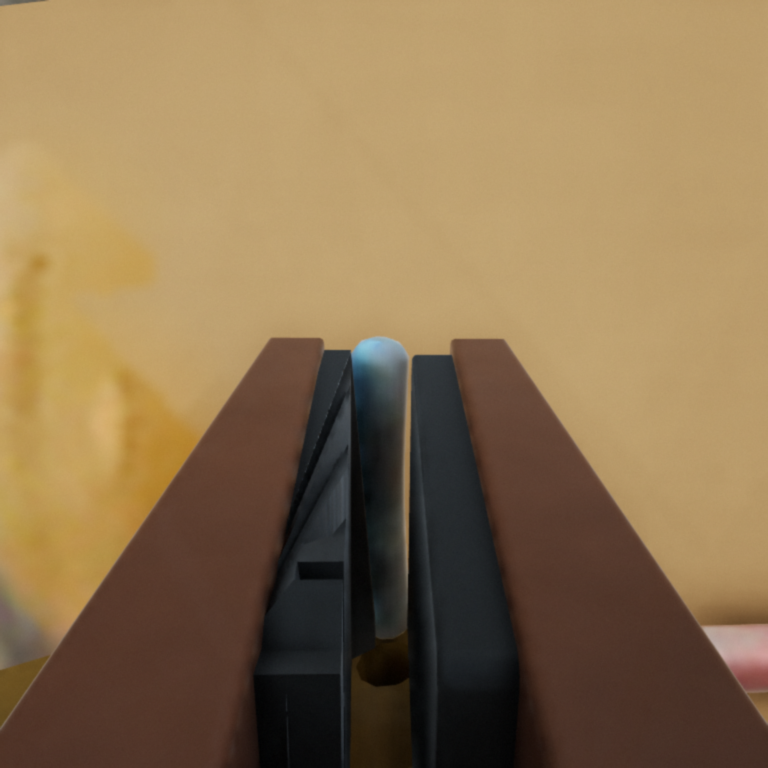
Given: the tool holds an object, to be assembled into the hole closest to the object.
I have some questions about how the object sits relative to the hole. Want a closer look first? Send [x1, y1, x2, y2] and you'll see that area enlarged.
[110, 300, 510, 700]
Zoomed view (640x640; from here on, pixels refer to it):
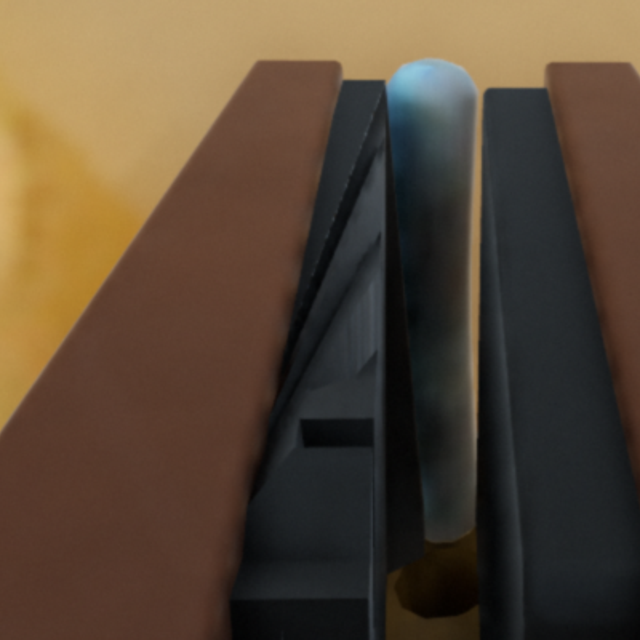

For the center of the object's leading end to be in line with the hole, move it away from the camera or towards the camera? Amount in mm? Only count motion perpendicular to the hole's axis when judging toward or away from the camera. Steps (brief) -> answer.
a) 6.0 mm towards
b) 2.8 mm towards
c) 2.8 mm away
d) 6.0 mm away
Leading end at (443, 527), hole at (445, 581)
Gap along the axis ≈ 1.5 mm
Pushed straight in, it lands at (446, 547)
Its miss has a component of 34.0 px away from the camera
Scale that way ≈ 11.93 px/mm
Offset = 34.0 / 11.93 = 2.8 mm
Answer: b

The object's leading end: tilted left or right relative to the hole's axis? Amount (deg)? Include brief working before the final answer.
Leading end at (443, 527)
30 mm back along its center line: (431, 68)
If it were straight, that would be at (368, 68)
The difference has a component of 61.8 px right
At about 19.86 px/mm, that's 61.8 / 19.86 = 3.1 mm
Its back end leans asin(3.1 / 30) = 6° that way, so its leading end points left
Answer: Left, 6 deg

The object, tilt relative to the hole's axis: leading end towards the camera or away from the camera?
Away

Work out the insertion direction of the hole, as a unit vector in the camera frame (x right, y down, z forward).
[0.13, 0.90, 0.42]
